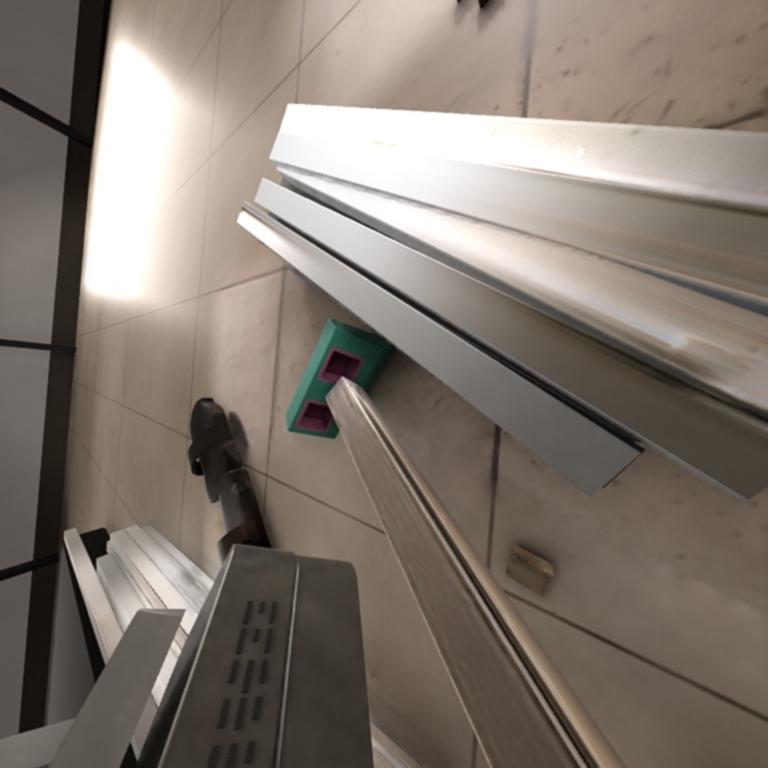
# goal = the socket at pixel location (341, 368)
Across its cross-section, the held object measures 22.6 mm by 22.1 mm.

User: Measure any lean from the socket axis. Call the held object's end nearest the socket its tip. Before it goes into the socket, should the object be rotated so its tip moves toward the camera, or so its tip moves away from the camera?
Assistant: It should be rotated so its tip moves away from the camera.
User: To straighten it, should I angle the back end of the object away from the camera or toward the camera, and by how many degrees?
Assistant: Toward the camera, 3.0 degrees
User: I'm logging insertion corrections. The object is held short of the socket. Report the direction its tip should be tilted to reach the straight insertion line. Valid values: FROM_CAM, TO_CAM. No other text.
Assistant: FROM_CAM
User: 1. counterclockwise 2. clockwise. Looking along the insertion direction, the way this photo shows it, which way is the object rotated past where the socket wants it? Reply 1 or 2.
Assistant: 2
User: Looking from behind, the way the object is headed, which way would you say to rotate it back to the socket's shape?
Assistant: Counterclockwise.
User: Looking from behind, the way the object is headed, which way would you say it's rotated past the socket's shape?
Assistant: Clockwise.
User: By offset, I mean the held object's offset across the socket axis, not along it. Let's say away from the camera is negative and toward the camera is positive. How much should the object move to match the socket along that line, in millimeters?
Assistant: +16.3 mm
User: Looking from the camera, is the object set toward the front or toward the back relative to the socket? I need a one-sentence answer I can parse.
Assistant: It is set toward the back.
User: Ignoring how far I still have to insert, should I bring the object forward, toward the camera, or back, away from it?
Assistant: I should bring it forward.
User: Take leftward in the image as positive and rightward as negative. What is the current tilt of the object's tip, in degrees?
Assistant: 2.1°
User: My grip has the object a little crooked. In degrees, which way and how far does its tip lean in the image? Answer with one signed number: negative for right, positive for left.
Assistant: 2.1°
